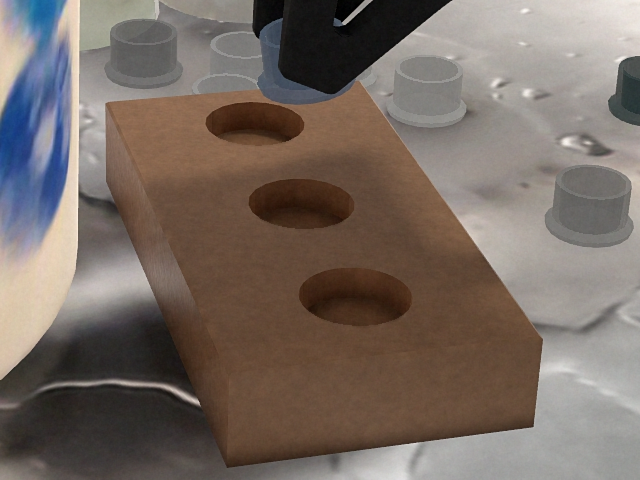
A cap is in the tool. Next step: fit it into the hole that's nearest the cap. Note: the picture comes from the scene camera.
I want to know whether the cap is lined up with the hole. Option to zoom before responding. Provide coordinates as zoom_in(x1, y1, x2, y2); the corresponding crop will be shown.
zoom_in(170, 40, 420, 290)
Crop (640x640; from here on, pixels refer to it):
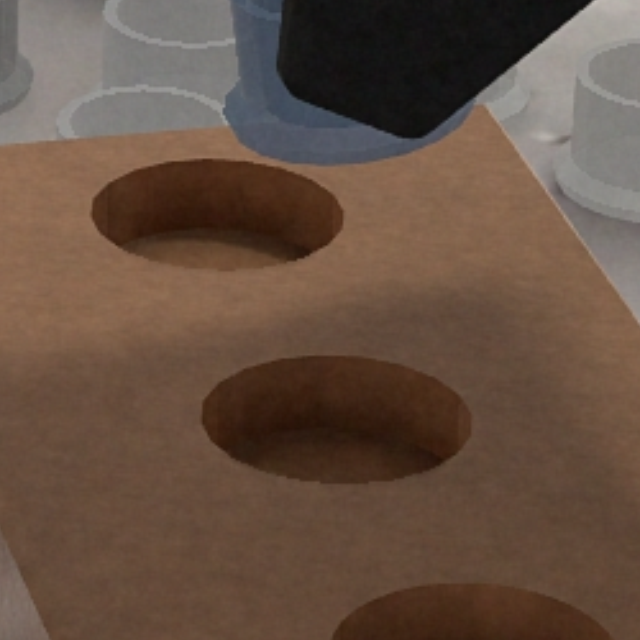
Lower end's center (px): (352, 110)
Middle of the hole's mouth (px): (336, 418)
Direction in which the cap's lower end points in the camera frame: [0.10, 0.86, 0.50]
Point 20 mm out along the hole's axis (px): (344, 222)
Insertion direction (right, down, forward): [-0.04, 0.87, 0.49]
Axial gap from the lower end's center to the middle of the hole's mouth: 30.3 mm
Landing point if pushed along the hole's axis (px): (339, 409)

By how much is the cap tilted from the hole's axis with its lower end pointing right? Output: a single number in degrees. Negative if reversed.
8

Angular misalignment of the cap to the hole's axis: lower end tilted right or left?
Right

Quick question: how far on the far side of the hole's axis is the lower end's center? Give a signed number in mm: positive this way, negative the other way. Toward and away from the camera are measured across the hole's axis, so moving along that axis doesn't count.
1.7

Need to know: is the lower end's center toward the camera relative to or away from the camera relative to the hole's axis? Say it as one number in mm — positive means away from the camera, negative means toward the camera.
1.7

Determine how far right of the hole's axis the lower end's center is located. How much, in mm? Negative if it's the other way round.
0.2
